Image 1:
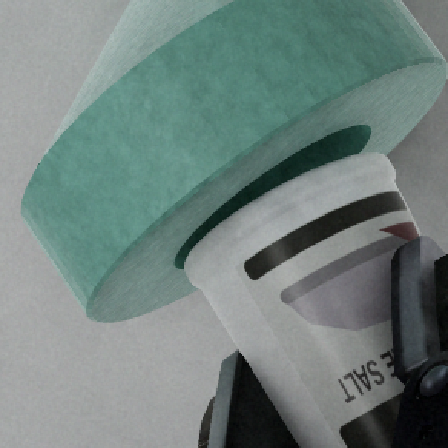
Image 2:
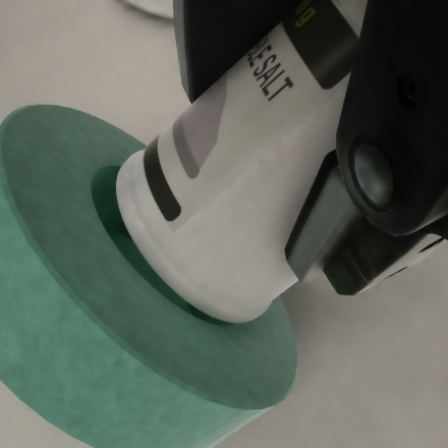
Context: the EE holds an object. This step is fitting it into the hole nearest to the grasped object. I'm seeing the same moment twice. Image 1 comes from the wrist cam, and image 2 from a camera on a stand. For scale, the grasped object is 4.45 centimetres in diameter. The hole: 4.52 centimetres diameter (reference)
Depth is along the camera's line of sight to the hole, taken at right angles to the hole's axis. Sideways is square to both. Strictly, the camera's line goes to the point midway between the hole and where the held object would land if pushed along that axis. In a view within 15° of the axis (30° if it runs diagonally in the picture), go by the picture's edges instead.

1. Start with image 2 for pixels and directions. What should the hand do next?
Swing the object's back end 3.7 deg toward the top of the picture and 5.5 deg to the far side, pivoting on its leading end. Shift the object 0.2 cm toward the top of the picture and 0.2 cm to the near side. Then guide it straight in.
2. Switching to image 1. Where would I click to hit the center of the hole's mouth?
[274, 199]
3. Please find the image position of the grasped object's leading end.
[284, 211]
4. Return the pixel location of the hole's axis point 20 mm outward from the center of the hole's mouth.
[336, 285]
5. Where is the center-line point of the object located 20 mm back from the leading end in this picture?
[335, 302]
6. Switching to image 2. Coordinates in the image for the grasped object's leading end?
[194, 239]
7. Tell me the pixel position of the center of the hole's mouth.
[178, 242]
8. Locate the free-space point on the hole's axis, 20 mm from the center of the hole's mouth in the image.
[243, 180]
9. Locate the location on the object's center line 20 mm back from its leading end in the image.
[262, 184]
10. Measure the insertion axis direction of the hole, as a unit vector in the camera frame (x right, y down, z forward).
[-0.70, 0.59, 0.40]
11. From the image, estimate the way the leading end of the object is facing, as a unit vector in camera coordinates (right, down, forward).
[-0.72, 0.51, 0.48]
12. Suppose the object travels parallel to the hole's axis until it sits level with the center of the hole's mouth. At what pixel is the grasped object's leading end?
[187, 246]
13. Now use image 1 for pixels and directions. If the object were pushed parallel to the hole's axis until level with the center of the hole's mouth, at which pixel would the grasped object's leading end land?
[277, 200]
